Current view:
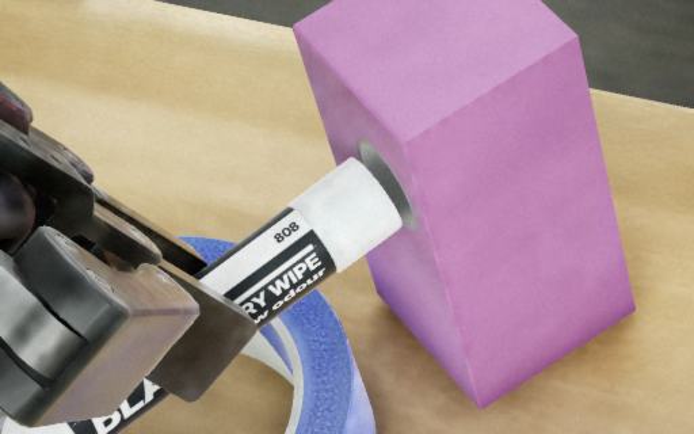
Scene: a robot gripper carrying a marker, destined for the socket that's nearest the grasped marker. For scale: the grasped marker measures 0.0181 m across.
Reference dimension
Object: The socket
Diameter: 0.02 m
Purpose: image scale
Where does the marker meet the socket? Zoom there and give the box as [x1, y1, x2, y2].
[210, 10, 520, 320]
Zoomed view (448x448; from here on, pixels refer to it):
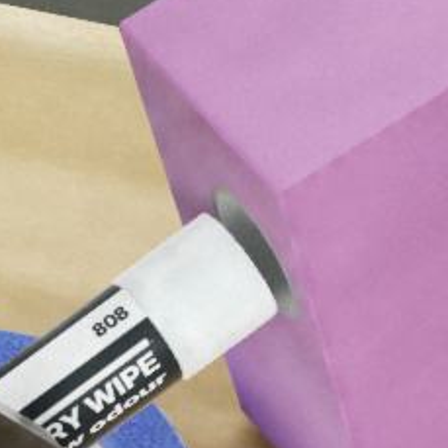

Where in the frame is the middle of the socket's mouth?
x=254, y=252

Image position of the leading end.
x=240, y=262

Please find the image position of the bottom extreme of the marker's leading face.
x=277, y=313

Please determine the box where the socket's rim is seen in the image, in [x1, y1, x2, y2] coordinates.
[216, 193, 293, 310]

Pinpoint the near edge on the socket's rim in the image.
x=268, y=243

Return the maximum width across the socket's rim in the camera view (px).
136

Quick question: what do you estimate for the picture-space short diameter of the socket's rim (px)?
31

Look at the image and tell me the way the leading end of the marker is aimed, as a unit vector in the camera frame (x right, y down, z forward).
[0.79, -0.59, 0.15]

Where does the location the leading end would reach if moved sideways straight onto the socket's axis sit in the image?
x=239, y=261

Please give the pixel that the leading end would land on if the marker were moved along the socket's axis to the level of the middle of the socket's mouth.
x=255, y=253

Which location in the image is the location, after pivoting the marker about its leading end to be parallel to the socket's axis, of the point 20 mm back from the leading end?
x=125, y=334

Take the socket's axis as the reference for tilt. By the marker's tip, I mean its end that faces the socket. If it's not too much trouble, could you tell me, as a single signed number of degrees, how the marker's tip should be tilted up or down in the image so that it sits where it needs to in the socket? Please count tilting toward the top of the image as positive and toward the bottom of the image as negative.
-4.6°

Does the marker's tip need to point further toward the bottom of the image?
Yes

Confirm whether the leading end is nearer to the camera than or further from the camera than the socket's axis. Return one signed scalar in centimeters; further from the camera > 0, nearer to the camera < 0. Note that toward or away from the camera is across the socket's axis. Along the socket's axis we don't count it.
0.02
